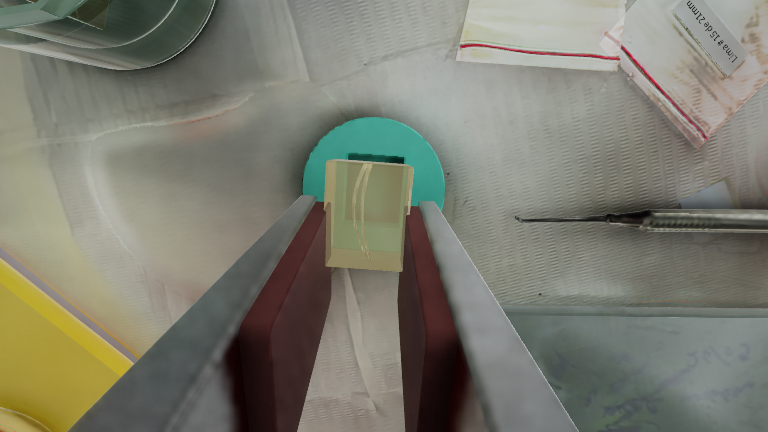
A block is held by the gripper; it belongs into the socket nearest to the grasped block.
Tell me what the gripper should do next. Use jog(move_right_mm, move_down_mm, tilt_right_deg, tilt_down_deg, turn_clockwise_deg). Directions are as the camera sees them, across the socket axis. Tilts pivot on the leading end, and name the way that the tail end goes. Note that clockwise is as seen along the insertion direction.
jog(-0.1, 0.2, 0, 1, 0)
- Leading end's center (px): (369, 206)
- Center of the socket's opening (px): (373, 191)
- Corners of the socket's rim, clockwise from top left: (345, 152), (405, 157), (399, 228), (341, 224)
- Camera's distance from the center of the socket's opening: 11.1 cm
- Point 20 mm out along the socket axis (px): (370, 200)
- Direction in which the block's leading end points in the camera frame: [0.00, -0.17, 0.98]
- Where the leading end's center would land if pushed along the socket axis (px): (373, 190)
